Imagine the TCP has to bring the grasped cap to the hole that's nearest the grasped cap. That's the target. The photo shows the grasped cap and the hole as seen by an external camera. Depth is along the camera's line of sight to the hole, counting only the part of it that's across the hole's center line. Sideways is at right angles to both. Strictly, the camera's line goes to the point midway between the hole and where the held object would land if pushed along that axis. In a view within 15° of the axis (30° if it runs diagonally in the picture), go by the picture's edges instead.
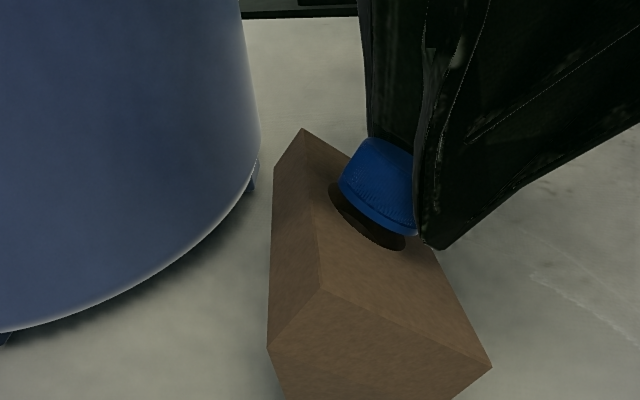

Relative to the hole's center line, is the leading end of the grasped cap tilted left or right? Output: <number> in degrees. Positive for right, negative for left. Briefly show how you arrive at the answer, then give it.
Leading end at (378, 204)
10 mm back along its center line: (397, 177)
If it were straight, that would be at (399, 179)
The difference has a component of 3.2 px left
At about 3.4 px/mm, that's 3.2 / 3.4 = 0.9 mm
Its back end leans asin(0.9 / 10) = 5° that way, so its leading end points right
Answer: 5

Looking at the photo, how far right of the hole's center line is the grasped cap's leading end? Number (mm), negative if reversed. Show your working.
Leading end at (378, 204), hole at (367, 214)
Gap along the axis ≈ 4.9 mm
Pushed straight in, it lands at (368, 215)
Its miss has a component of 1.6 px right
Scale that way ≈ 3.25 px/mm
Offset = 1.6 / 3.25 = 0.5 mm
Answer: 0.5
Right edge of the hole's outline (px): (405, 247)
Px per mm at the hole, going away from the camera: 1.1
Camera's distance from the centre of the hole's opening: 12.4 cm
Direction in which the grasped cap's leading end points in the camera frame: [-0.49, 0.78, 0.38]
